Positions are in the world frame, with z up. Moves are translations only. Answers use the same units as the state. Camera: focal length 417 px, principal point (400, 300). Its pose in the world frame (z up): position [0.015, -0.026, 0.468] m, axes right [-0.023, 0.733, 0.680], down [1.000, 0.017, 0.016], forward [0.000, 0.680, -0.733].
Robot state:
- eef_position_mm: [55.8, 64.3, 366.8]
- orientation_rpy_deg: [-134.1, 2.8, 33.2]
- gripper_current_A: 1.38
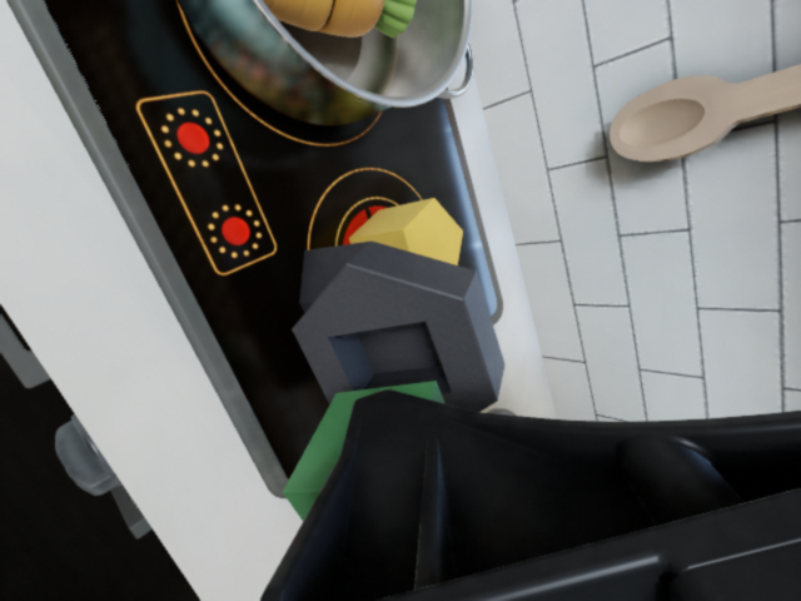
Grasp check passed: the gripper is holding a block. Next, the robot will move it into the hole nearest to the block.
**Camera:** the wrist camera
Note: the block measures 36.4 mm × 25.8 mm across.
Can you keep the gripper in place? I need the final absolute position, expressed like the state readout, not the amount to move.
[55.8, 64.3, 366.8]
